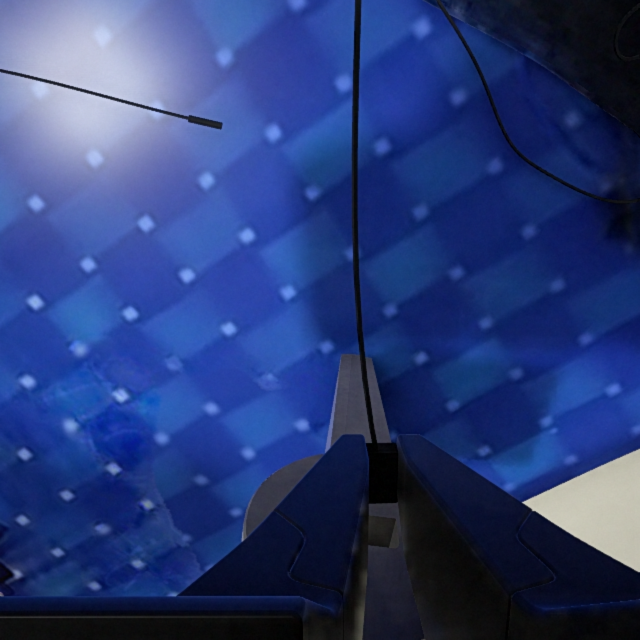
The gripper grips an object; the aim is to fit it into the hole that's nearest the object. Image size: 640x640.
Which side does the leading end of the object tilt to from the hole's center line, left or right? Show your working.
Leading end at [380, 499]
50 mm back along its center line: [385, 229]
If it were straight, that would be at [439, 240]
The difference has a component of 55.5 px left
At about 6.63 px/mm, that's 55.5 / 6.63 = 8.4 mm
Its tail end leans asin(8.4 / 50) = 10° that way, so its leading end points right
So: Right
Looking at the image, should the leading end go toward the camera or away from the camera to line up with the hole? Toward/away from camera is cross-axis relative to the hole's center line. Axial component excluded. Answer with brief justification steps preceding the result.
Leading end at [380, 499], hole at [367, 529]
Gap along the axis ≈ 16.0 mm
Pushed straight in, it lands at [365, 562]
Its miss has a component of 31.9 px toward the camera
Scale that way ≈ 3.69 px/mm
Offset = 31.9 / 3.69 = 8.6 mm
So: Away
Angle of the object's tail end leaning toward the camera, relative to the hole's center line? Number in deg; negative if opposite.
-3
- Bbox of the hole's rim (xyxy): [337, 512, 398, 548]
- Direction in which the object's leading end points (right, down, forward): [0.02, 0.94, 0.33]
